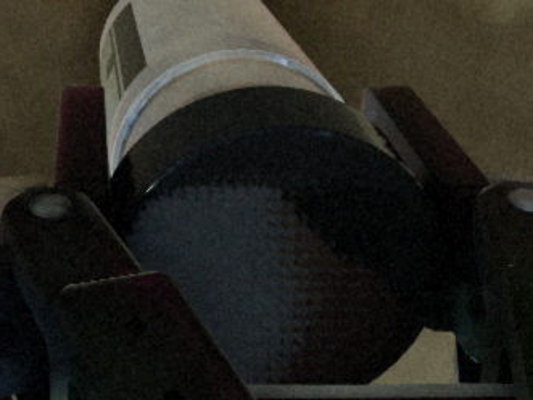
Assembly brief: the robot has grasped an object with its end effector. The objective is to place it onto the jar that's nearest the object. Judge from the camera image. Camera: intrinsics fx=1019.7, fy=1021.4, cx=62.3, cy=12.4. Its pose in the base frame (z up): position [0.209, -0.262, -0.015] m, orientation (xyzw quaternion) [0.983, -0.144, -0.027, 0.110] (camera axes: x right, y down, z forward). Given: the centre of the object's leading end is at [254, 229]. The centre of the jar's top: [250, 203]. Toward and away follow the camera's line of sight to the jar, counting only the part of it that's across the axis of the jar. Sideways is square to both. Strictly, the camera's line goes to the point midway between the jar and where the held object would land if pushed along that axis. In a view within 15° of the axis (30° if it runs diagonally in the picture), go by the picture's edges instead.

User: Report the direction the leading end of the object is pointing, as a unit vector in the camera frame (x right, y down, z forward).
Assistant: [-0.03, -0.35, 0.94]
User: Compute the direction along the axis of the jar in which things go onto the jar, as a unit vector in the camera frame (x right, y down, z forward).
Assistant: [0.02, -0.22, 0.97]
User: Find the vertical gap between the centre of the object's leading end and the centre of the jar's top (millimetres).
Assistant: 15.0 mm
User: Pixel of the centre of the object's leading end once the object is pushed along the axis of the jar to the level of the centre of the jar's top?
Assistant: [239, 187]
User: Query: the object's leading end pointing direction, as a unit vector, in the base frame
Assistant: [-0.01, 0.14, -0.99]
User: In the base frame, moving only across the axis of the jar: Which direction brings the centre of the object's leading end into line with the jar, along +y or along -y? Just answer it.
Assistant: -y
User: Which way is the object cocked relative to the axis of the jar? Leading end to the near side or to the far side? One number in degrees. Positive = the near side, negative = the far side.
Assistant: 8
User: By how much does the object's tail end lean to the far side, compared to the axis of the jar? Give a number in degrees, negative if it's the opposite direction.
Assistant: 8
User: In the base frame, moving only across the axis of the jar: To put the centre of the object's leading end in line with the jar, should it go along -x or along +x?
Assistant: +x
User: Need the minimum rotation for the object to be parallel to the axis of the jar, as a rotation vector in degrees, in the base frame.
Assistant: [-8, -1, 0]
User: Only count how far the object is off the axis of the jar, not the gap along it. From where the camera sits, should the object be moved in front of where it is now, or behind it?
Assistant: behind
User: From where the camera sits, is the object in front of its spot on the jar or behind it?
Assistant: in front
